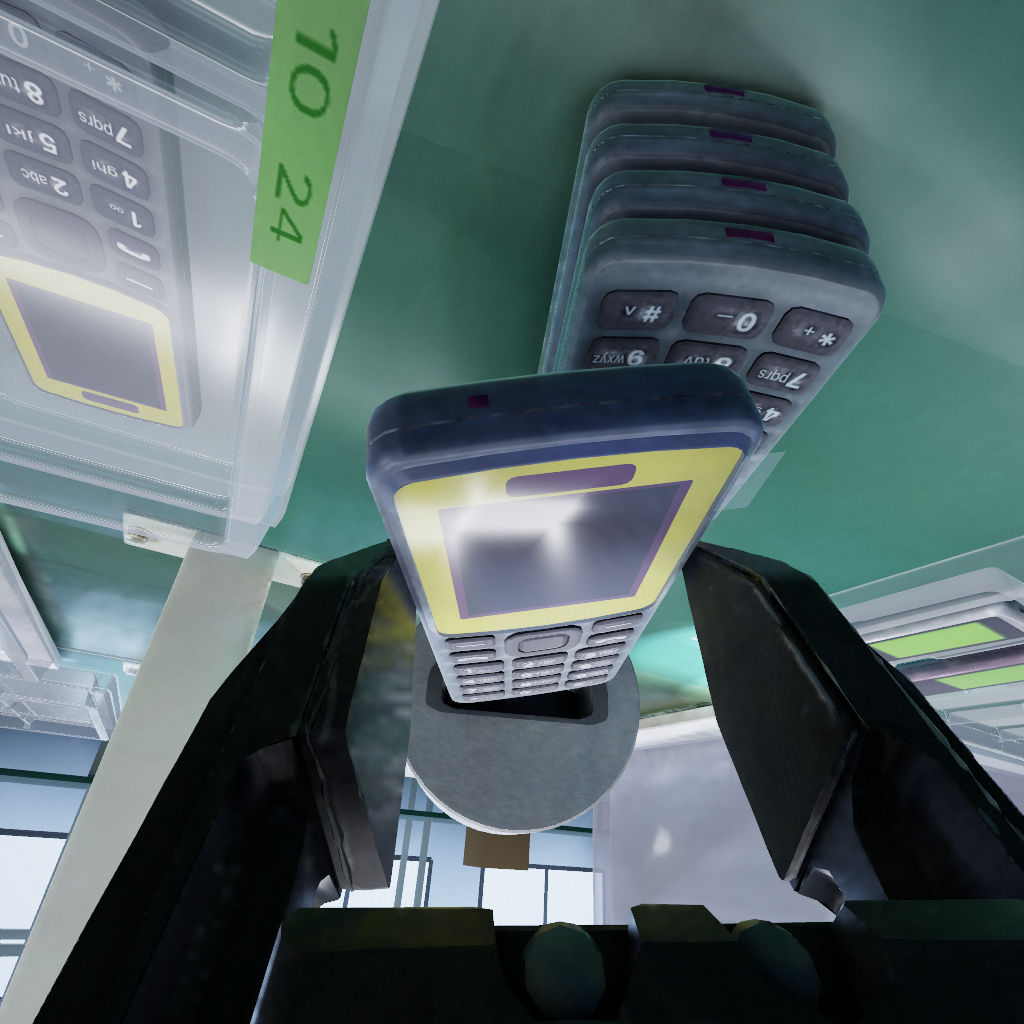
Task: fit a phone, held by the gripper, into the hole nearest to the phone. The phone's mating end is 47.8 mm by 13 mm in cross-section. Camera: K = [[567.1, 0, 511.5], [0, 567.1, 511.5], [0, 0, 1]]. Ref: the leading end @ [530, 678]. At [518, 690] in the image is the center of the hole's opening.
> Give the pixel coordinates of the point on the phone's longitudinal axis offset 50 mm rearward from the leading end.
[538, 621]
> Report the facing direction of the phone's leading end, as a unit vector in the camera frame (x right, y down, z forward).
[-0.01, 0.51, 0.86]
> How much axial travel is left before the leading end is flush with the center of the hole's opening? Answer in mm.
Hard to tell from nearly end-on: probably 13 to 34 mm. A look from the side would help.
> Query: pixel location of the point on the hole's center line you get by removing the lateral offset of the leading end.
[524, 677]
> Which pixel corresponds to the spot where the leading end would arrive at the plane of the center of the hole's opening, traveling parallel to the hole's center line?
[524, 691]
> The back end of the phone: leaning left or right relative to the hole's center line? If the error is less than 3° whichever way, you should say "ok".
left
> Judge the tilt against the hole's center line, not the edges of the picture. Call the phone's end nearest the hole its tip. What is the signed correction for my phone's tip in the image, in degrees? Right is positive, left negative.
-5°
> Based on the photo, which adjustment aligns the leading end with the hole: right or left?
left
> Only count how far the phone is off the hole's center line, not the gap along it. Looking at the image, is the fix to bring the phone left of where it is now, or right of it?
The fix is to bring it left.
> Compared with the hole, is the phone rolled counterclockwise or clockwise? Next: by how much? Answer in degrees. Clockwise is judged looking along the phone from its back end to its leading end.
counterclockwise, 12°
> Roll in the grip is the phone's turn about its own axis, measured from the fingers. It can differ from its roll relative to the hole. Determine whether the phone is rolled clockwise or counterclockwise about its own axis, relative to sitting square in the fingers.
counterclockwise
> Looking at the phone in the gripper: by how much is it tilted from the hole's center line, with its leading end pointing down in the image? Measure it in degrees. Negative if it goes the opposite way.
0
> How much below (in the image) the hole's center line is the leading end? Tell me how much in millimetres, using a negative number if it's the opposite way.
0.1
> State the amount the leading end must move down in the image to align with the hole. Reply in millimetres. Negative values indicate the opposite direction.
-0.1
